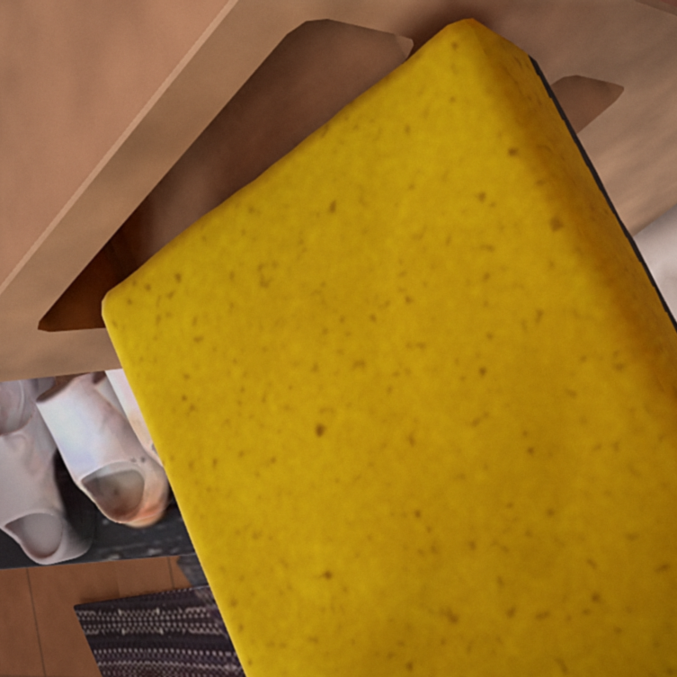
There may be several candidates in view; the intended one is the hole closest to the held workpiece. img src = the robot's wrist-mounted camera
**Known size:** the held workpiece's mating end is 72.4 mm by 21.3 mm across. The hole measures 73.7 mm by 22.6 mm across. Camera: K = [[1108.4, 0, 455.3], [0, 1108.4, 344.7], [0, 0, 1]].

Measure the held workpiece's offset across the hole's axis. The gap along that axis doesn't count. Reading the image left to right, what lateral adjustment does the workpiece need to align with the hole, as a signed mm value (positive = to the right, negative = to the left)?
-12.9 mm
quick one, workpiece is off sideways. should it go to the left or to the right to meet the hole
to the left
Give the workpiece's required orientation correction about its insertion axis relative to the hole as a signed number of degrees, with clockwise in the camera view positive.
-11°
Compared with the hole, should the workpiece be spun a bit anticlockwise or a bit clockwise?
anticlockwise
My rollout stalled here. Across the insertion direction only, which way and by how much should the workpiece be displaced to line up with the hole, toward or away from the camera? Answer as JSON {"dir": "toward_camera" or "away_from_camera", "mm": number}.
{"dir": "away_from_camera", "mm": 2.1}
